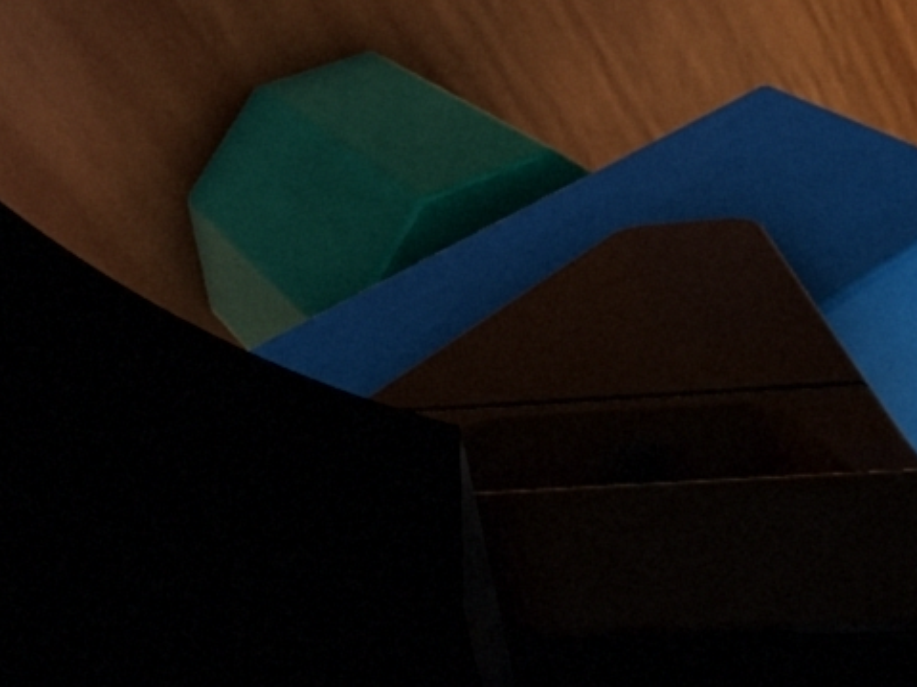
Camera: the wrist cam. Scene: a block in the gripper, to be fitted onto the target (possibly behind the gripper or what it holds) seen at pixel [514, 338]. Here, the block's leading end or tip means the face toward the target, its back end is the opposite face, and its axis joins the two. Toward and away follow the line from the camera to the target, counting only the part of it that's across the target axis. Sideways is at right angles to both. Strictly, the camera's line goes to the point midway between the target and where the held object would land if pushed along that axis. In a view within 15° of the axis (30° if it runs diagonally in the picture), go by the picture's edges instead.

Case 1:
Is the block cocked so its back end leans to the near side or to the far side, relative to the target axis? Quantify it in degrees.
Far side, 1°

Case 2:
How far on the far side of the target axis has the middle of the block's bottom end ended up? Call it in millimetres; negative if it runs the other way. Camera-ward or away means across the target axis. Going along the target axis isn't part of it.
-7

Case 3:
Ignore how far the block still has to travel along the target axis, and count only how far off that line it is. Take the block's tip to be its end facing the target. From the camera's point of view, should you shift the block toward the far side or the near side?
The far side

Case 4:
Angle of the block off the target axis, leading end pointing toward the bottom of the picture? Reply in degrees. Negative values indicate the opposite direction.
0

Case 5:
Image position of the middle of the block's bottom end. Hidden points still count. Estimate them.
[533, 351]

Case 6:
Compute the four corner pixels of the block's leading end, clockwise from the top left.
[166, 388], [765, 80], [800, 324], [265, 664]

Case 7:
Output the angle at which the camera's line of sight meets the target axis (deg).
41°

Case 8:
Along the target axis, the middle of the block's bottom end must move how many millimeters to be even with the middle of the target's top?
12 mm

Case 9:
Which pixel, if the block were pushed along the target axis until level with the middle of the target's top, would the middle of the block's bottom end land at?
[468, 301]
